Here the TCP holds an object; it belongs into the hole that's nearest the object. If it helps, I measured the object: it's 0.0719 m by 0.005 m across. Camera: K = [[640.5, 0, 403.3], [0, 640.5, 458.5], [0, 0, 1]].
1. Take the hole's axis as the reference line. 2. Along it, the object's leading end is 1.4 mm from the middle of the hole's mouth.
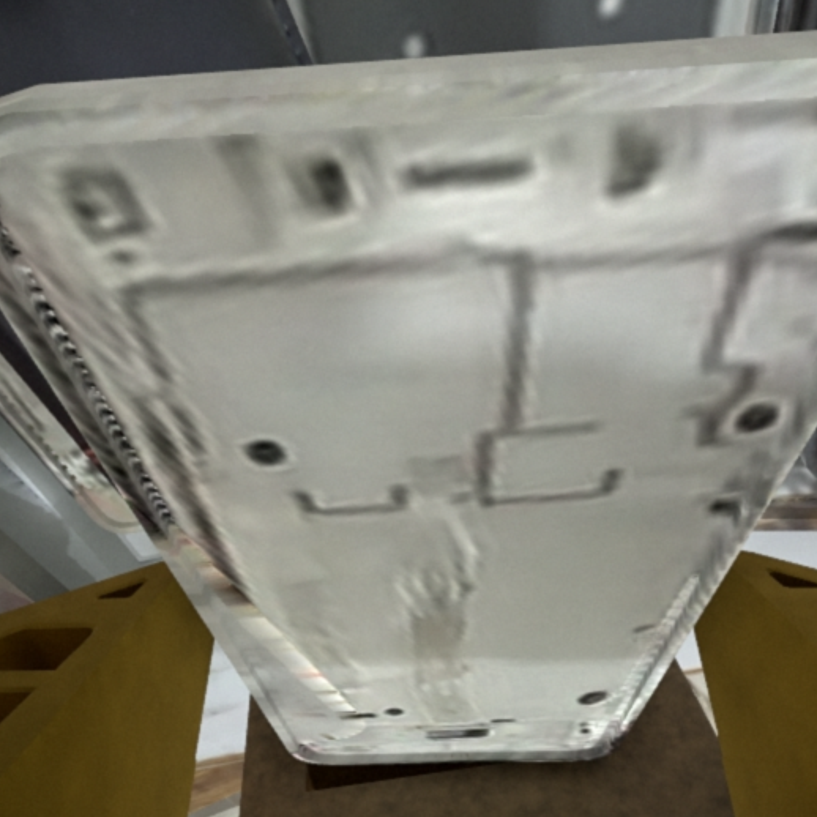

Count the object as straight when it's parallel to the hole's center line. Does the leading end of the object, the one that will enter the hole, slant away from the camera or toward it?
away
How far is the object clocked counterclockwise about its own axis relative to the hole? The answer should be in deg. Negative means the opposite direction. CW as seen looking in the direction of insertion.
-7
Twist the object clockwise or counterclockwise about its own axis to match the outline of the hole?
counterclockwise
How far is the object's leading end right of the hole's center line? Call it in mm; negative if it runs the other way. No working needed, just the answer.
-3
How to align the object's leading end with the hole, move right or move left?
right
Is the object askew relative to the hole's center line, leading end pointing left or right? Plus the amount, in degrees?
1° left
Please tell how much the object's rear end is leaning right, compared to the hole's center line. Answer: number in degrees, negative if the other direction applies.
+1
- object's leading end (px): (451, 751)
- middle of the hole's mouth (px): (462, 754)
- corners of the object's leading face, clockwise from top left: (316, 742), (589, 737), (593, 760), (314, 764)
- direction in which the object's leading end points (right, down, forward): [0.06, 0.65, 0.76]
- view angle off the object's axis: 16°
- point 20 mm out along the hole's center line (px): (461, 705)
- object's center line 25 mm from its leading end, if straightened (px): (449, 688)
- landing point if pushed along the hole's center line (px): (451, 754)
